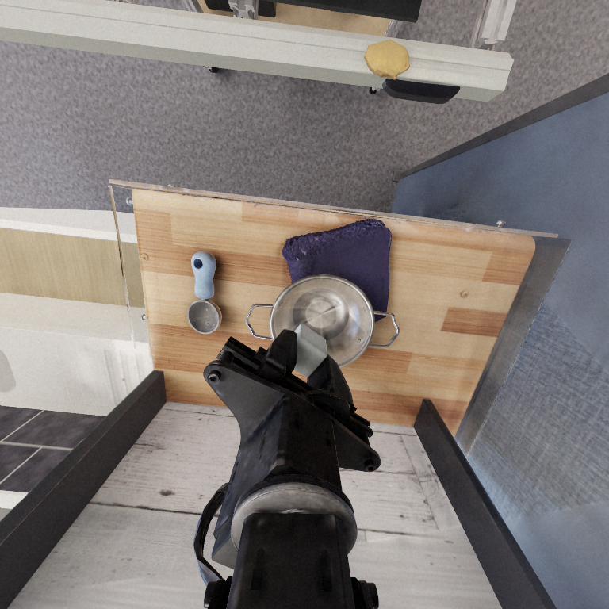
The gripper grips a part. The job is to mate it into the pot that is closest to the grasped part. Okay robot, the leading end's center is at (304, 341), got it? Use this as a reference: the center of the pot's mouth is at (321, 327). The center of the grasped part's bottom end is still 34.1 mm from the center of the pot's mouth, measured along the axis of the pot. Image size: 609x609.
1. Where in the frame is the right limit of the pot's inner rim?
(371, 325)

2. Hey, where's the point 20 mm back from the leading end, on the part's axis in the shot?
(304, 355)

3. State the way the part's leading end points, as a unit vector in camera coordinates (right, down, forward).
[0.02, -0.33, 0.94]

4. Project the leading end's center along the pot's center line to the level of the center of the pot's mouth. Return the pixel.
(305, 323)

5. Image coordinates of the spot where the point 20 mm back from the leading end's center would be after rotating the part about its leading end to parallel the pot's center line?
(304, 355)

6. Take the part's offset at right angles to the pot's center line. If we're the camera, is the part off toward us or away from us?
toward us

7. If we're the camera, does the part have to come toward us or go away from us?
away from us
